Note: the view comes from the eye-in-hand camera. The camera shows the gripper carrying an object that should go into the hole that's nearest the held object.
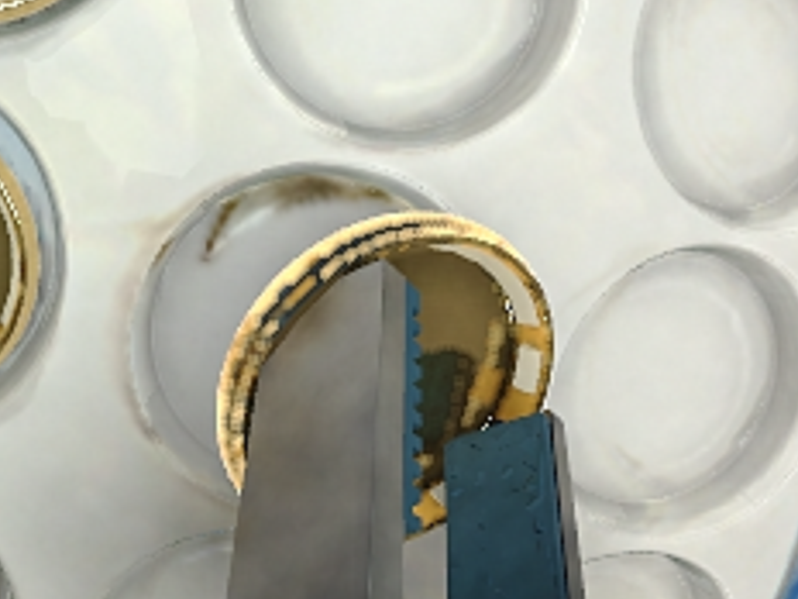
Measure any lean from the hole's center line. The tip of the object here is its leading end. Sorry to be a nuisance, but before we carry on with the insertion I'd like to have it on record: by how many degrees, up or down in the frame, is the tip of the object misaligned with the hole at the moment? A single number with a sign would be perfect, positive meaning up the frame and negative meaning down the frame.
+11°
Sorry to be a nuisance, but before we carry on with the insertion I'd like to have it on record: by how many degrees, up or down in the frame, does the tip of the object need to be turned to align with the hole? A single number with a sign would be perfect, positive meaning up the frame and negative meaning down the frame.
-11°
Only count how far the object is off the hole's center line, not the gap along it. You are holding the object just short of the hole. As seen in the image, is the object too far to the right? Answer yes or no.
Yes
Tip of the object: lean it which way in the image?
Right
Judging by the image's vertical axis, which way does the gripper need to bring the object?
Down
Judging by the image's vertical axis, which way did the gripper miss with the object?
Up
